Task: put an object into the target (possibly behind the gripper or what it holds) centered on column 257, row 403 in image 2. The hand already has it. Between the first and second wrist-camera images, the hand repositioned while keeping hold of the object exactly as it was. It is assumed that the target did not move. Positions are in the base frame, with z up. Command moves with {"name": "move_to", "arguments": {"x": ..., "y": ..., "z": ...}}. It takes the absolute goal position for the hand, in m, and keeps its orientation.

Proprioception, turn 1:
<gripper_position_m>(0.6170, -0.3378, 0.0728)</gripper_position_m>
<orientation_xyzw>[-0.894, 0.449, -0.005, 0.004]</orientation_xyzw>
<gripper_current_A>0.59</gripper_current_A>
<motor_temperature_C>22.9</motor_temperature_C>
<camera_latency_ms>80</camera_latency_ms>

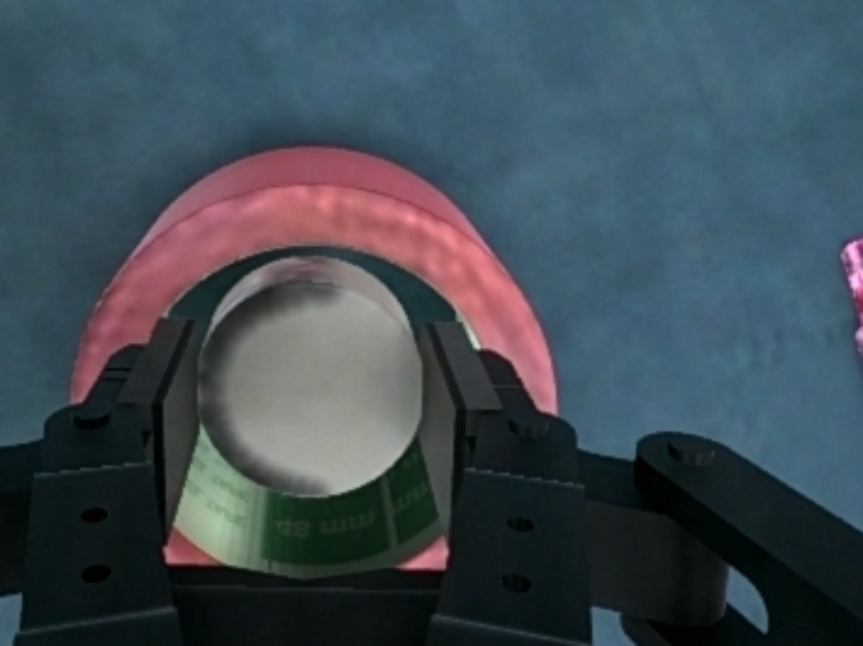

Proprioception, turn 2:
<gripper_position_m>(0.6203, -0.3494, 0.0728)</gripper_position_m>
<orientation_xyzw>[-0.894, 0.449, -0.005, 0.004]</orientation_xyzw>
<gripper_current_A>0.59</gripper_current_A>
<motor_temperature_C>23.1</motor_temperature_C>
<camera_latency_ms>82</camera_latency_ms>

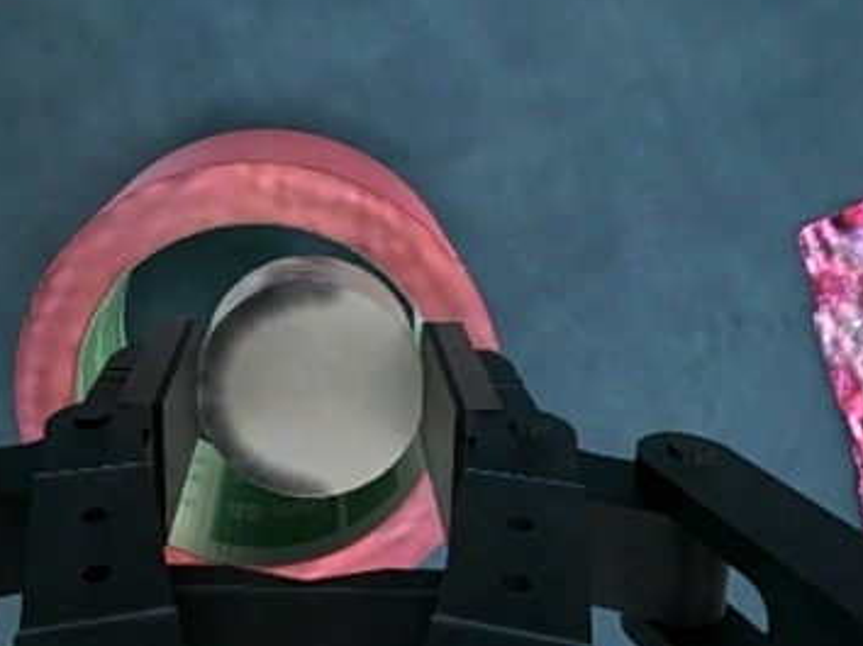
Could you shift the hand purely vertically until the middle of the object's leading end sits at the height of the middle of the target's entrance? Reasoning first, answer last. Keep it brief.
Now at (0.6203, -0.3494, 0.0728)
Move by (0.0000, 0.0000, -0.0049)
x: 0.6203 + 0.0000 = 0.6203
y: -0.3494 + 0.0000 = -0.3494
z: 0.0728 - 0.0049 = 0.0679
Answer: {"name": "move_to", "arguments": {"x": 0.6203, "y": -0.3494, "z": 0.0679}}

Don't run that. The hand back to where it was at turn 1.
{"name": "move_to", "arguments": {"x": 0.6170, "y": -0.3378, "z": 0.0728}}

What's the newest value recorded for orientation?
[-0.894, 0.449, -0.005, 0.004]
